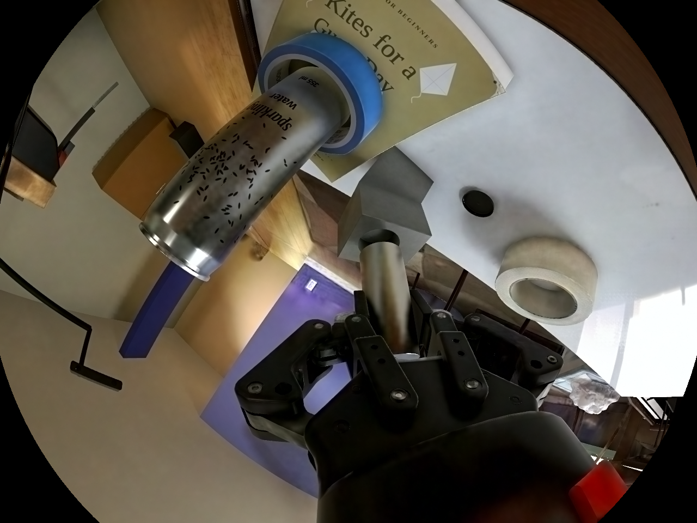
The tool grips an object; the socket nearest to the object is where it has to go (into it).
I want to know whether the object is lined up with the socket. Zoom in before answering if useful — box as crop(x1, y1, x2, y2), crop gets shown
crop(260, 150, 480, 370)
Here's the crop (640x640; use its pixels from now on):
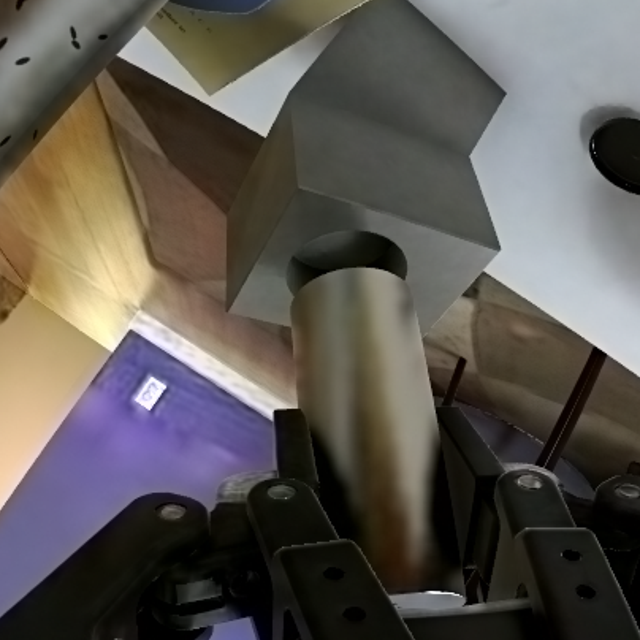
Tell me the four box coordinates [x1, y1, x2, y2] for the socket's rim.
[286, 230, 407, 312]
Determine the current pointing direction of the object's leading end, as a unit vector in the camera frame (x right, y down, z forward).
[-0.04, -0.81, 0.58]
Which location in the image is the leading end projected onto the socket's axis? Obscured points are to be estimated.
(353, 324)
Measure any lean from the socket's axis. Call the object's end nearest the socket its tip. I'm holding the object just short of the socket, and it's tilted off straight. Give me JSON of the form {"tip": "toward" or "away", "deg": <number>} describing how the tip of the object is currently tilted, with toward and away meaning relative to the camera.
{"tip": "toward", "deg": 3}
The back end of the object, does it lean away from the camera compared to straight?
Yes
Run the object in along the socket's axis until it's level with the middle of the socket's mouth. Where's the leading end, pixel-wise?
(345, 256)
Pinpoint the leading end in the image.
(351, 307)
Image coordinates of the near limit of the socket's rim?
(340, 231)
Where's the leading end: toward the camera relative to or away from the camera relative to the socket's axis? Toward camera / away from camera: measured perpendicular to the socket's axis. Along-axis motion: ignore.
toward
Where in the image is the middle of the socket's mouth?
(346, 274)
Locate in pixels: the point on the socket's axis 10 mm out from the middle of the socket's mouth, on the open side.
(350, 301)
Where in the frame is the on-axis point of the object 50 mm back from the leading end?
(376, 490)
